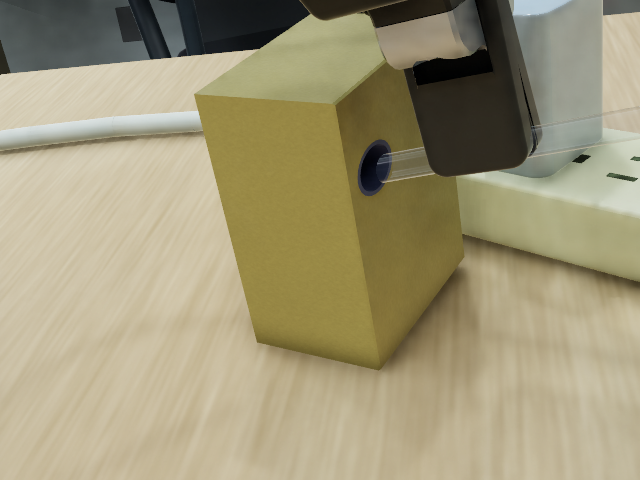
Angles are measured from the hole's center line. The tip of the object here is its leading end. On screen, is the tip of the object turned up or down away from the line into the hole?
down

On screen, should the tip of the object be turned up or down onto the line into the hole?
up

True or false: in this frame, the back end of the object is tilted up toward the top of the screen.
True
